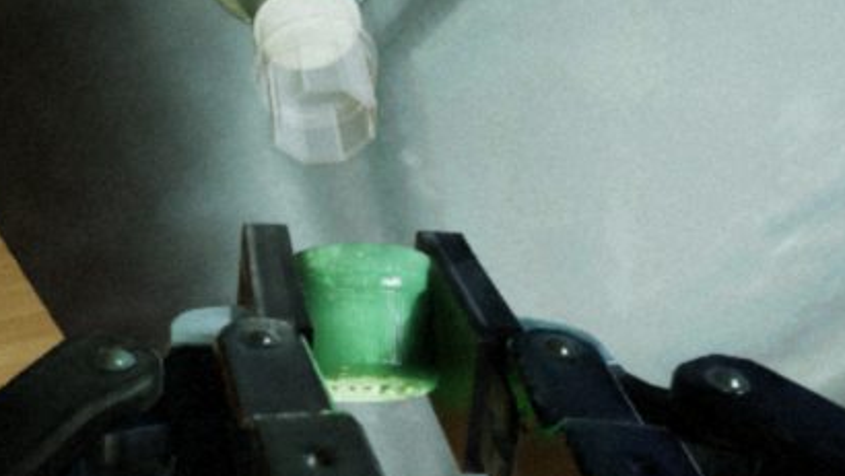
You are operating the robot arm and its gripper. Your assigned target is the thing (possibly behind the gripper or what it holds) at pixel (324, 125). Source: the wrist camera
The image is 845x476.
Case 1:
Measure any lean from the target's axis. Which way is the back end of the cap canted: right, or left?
It's canted left.

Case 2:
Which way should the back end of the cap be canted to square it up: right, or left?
It should be canted right.

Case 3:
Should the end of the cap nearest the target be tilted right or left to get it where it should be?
left

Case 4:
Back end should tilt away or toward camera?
toward

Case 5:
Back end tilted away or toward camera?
away
